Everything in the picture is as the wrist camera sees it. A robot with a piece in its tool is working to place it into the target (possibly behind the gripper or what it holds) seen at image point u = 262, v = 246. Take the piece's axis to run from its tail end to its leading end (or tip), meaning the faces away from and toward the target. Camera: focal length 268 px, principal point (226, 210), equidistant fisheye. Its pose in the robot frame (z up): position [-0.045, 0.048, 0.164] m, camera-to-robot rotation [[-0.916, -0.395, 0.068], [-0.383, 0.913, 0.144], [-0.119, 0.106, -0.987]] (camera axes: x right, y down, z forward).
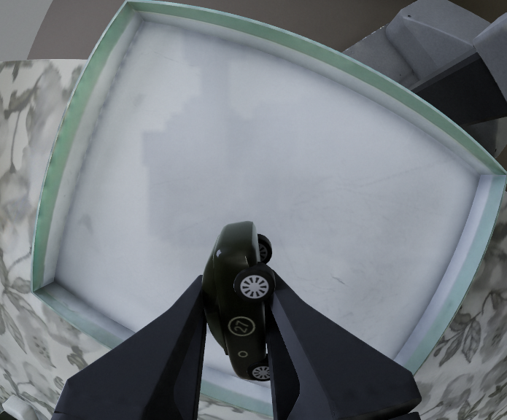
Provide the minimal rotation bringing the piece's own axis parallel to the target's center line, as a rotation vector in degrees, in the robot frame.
[10, 5, 0]
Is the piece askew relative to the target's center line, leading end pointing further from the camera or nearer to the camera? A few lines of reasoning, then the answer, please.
Leading end at (253, 290)
30 mm back along its center line: (251, 334)
If it were straight, that would be at (251, 322)
The difference has a component of 12.9 px further from the camera
At about 2.28 px/mm, that's 12.9 / 2.28 = 5.7 mm
Its tail end leans asin(5.7 / 30) = 11° that way, so its leading end points nearer to the camera
=> Nearer
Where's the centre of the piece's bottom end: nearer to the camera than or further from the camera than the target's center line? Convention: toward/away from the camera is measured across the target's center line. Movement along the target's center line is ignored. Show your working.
Leading end at (253, 290), target at (262, 246)
Gap along the axis ≈ 24.3 mm
Pushed straight in, it lands at (254, 272)
Its miss has a component of 26.0 px further from the camera
Scale that way ≈ 1.76 px/mm
Offset = 26.0 / 1.76 = 14.8 mm
=> Further
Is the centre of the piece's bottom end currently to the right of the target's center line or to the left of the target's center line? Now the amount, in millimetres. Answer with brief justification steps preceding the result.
Leading end at (253, 290), target at (262, 246)
Gap along the axis ≈ 24.3 mm
Pushed straight in, it lands at (254, 272)
Its miss has a component of 7.6 px to the left
Scale that way ≈ 1.84 px/mm
Offset = 7.6 / 1.84 = 4.1 mm
=> Left, 4.1 mm
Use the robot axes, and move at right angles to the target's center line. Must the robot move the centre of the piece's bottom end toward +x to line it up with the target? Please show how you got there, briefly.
Move to the right ≈ 4.1 mm, along [-0.92, -0.40, 0.00]
Move further from the camera ≈ -14.8 mm, along [-0.40, 0.92, 0.00]
x: 4.1 × -0.92 + -14.8 × -0.4 = 2.1 mm
=> Yes
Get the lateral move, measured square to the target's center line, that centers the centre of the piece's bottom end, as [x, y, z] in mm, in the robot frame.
[2.1, -15.2, 0.0]
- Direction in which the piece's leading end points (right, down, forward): [0.11, -0.29, 0.95]
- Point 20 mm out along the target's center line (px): (263, 257)
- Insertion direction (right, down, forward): [0.12, -0.11, 0.99]
